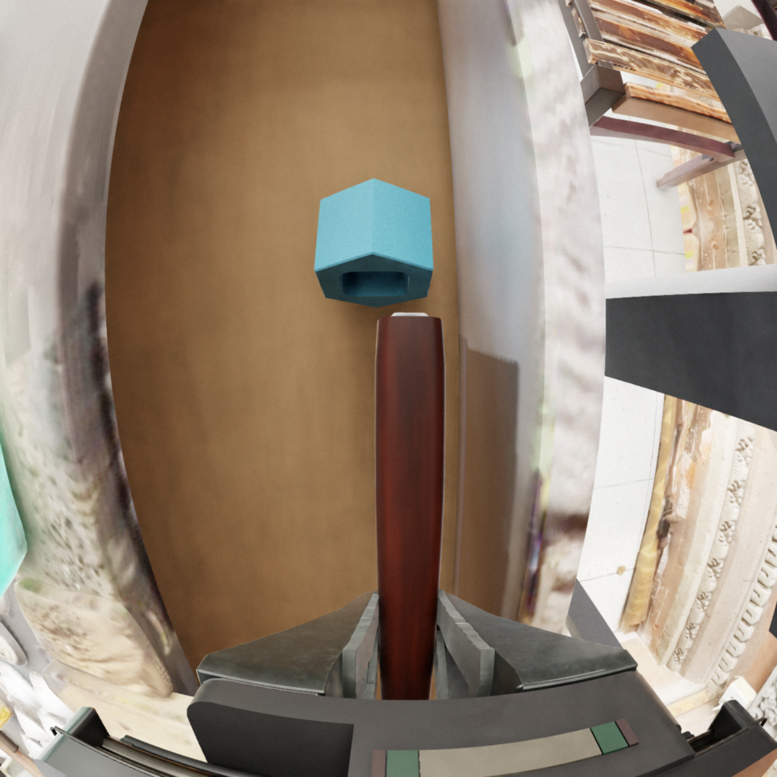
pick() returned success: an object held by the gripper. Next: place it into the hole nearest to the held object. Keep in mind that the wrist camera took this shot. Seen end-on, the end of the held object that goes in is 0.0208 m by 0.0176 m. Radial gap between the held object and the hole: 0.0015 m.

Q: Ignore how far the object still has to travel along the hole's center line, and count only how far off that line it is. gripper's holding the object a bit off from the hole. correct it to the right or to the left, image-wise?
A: to the left
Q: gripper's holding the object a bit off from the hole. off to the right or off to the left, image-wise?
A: to the right
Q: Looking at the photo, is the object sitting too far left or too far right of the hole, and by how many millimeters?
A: Too far right, 11.6 mm
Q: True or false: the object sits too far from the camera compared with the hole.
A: False
